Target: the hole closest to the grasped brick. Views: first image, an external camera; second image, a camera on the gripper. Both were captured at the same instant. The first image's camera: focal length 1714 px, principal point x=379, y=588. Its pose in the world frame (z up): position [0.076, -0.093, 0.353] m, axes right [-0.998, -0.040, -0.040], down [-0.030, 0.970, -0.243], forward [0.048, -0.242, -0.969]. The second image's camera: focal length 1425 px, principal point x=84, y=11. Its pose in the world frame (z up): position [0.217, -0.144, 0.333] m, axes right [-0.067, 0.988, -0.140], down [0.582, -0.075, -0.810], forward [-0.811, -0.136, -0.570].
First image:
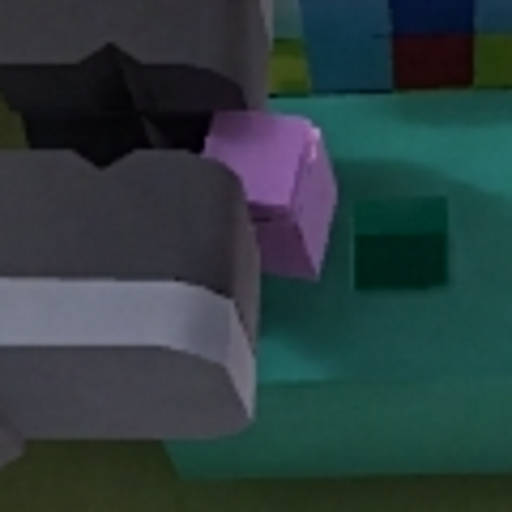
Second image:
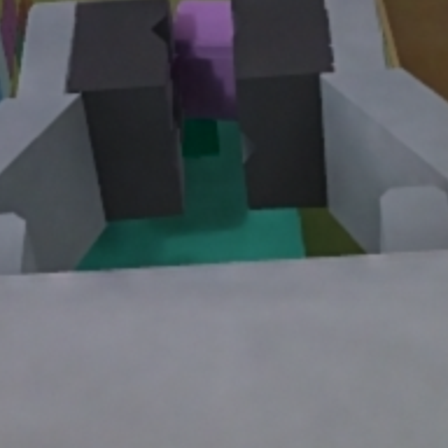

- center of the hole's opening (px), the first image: x=398, y=243
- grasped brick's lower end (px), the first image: x=280, y=229
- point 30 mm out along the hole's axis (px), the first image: x=386, y=49
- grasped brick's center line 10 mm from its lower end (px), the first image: x=255, y=166
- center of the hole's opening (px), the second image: x=183, y=136
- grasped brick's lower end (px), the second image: x=217, y=97
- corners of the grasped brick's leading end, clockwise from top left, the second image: x=188, y=72, x=255, y=75, x=246, y=122, x=177, y=119
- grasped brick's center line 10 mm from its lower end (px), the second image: x=208, y=30
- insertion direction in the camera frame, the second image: [0.14, 0.81, 0.57]
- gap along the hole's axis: 12.8 mm
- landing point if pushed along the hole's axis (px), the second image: x=226, y=181
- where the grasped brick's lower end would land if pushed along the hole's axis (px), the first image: x=294, y=296
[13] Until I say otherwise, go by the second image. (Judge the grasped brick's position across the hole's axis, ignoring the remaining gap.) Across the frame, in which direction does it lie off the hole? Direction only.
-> right
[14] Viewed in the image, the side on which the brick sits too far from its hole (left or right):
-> Right
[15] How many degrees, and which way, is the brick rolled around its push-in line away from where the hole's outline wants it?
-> 12.1° clockwise.
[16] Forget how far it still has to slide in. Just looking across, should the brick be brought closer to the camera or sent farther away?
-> farther away
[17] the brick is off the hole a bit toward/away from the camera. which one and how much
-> toward, 9.0 mm
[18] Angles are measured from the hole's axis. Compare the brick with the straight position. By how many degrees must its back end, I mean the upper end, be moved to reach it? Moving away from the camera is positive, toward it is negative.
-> +4.4°
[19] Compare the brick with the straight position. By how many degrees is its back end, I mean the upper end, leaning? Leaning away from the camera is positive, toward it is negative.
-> -4.4°
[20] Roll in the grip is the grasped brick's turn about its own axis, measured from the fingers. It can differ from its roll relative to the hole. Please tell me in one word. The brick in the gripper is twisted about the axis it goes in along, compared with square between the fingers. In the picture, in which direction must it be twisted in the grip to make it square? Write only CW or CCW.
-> CCW
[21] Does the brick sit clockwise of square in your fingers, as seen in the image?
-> Yes
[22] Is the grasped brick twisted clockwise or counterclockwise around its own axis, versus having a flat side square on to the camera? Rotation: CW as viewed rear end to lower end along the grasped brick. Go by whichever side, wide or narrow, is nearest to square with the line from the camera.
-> clockwise
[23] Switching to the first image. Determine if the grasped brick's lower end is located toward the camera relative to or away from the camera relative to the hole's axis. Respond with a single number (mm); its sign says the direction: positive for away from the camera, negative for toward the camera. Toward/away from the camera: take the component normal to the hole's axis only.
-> -3.6
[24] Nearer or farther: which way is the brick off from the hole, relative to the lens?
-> Nearer
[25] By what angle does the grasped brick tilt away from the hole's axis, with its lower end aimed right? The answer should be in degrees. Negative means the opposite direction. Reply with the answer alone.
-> 4.4
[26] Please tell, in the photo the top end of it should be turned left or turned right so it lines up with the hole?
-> right
